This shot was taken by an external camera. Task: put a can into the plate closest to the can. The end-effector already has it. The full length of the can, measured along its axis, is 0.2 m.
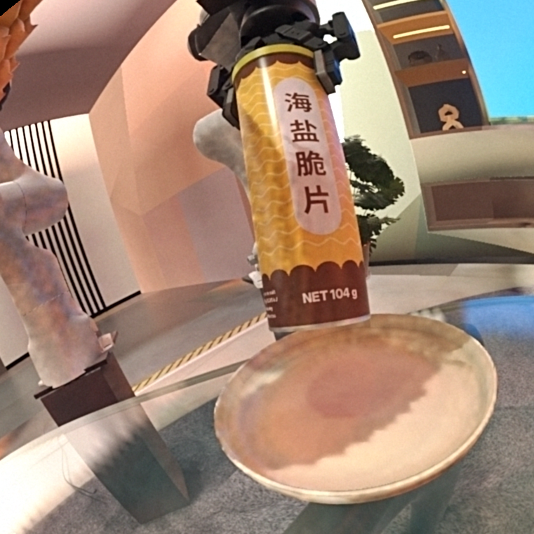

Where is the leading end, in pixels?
(319, 323)
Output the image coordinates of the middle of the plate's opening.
(350, 372)
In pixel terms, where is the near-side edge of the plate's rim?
(377, 485)
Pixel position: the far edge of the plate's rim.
(336, 319)
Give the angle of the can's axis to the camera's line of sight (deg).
85 degrees
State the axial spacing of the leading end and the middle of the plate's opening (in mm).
36.8 mm
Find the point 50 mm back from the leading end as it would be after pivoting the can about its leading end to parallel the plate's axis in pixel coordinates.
(301, 248)
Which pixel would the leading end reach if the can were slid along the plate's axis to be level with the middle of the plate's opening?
(330, 369)
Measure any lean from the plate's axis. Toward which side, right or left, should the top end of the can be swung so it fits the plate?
left
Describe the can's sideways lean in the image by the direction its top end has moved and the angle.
Right, 5°
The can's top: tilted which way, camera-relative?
Away from the camera.
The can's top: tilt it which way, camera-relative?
Toward the camera.
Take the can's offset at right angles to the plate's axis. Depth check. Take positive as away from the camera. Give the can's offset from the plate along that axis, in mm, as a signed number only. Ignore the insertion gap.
+8.2
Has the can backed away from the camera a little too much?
Yes
